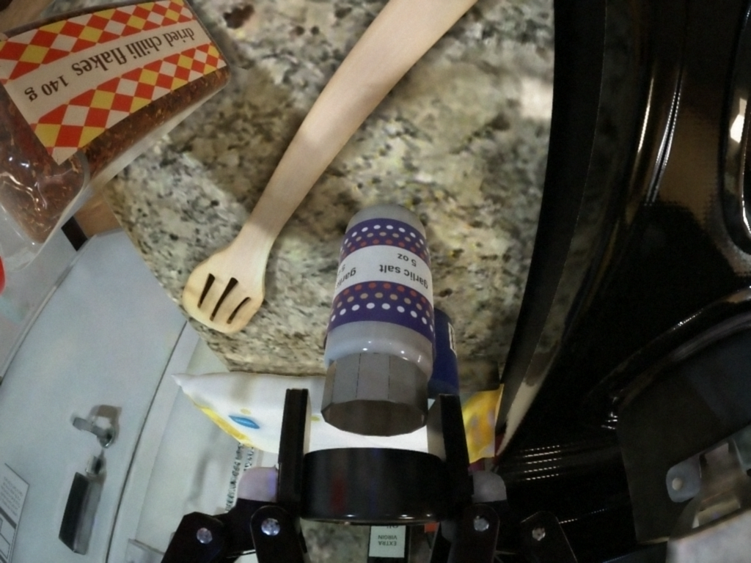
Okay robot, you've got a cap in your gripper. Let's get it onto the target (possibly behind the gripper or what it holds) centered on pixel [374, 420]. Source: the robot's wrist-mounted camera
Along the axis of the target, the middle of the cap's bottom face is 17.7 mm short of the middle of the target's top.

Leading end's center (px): (371, 461)
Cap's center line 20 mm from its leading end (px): (372, 520)
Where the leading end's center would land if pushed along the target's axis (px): (374, 413)
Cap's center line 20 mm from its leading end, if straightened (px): (367, 520)

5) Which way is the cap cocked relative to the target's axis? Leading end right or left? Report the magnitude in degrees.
Left, 5 degrees

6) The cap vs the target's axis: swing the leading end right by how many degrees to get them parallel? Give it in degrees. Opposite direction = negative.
+5

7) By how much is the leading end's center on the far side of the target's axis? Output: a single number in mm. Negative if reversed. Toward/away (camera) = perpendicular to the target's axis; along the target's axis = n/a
-7

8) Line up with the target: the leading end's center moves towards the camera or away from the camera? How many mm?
Away, 7 mm
